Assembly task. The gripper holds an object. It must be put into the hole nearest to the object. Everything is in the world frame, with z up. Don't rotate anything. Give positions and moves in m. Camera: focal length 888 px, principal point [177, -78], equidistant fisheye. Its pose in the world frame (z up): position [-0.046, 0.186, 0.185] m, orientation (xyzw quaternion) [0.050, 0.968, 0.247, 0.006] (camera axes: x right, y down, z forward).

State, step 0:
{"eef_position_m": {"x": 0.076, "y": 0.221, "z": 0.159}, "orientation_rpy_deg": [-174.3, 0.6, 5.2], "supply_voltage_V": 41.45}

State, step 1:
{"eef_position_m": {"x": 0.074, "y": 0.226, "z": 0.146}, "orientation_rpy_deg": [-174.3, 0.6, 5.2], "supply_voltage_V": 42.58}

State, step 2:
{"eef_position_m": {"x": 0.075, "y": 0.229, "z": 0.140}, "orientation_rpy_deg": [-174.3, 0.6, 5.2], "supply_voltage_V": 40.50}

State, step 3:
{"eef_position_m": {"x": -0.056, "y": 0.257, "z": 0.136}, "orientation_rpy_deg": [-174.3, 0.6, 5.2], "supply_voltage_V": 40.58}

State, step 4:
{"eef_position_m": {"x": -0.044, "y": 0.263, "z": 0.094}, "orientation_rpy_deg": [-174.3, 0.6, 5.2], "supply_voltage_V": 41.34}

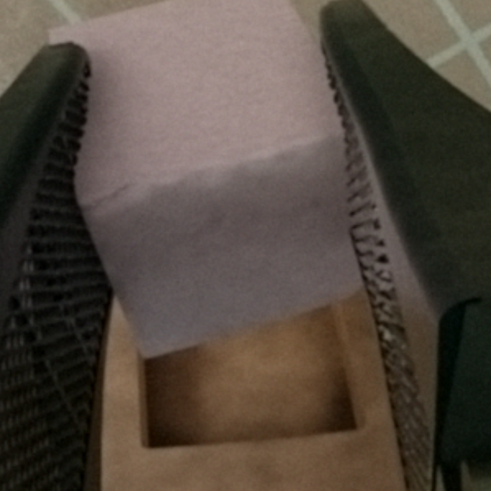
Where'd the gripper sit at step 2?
{"x": 0.075, "y": 0.229, "z": 0.140}
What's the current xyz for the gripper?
{"x": -0.044, "y": 0.263, "z": 0.094}
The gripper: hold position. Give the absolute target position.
{"x": -0.044, "y": 0.263, "z": 0.094}
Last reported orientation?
[-174.3, 0.6, 5.2]
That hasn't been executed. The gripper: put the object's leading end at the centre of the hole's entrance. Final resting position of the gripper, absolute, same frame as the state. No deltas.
{"x": -0.044, "y": 0.292, "z": 0.094}
